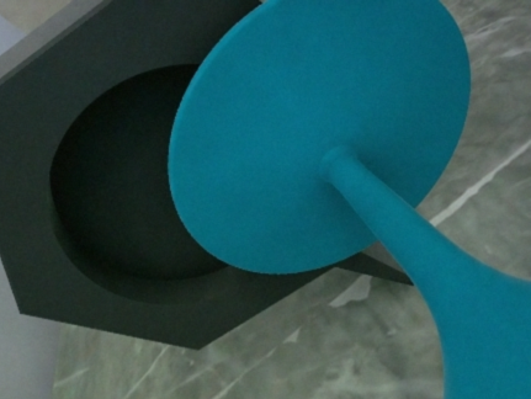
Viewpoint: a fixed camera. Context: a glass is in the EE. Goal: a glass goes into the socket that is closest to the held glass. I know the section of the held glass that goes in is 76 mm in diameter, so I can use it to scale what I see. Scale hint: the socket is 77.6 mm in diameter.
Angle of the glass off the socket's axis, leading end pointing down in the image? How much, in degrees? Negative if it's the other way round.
-4
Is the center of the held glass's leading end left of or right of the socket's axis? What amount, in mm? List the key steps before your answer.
Leading end at (322, 148), socket at (189, 202)
Gap along the axis ≈ 19.6 mm
Pushed straight in, it lands at (293, 120)
Its miss has a component of 102.1 px right
Scale that way ≈ 3.44 px/mm
Offset = 102.1 / 3.44 = 29.7 mm
=> Right, 29.7 mm
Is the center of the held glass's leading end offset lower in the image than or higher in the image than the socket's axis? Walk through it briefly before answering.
Leading end at (322, 148), socket at (189, 202)
Gap along the axis ≈ 19.6 mm
Pushed straight in, it lands at (293, 120)
Its miss has a component of 72.1 px up in the image
Scale that way ≈ 3.25 px/mm
Offset = 72.1 / 3.25 = 22.2 mm
=> Higher
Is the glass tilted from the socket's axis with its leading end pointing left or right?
Left
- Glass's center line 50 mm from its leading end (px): (461, 290)
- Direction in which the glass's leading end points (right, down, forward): [-0.28, -0.60, 0.75]
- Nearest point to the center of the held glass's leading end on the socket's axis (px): (203, 240)
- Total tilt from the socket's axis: 5°
